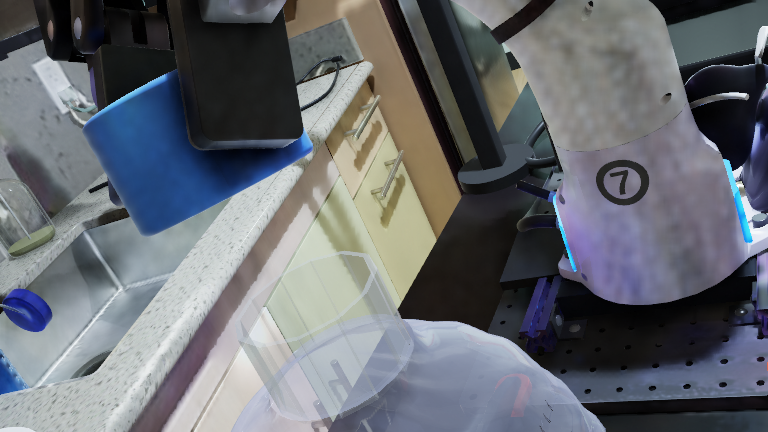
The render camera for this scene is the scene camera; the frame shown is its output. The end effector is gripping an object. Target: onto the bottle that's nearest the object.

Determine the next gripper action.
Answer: Swing the object's rear end 14° to the near side, pivoting on its bottom. Move the object 0.0035 m right and 0.0032 m to the near side. Then slide it straight on.
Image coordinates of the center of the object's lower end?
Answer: [231, 194]
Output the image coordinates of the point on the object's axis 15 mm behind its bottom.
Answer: [197, 133]
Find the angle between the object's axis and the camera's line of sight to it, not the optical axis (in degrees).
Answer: 88°
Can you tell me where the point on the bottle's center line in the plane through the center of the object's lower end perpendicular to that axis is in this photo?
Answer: [248, 190]
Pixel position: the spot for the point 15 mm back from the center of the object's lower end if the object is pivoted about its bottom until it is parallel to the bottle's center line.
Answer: [198, 134]
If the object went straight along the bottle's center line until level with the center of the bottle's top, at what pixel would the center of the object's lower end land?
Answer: [288, 298]
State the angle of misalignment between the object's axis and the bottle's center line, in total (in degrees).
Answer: 14°
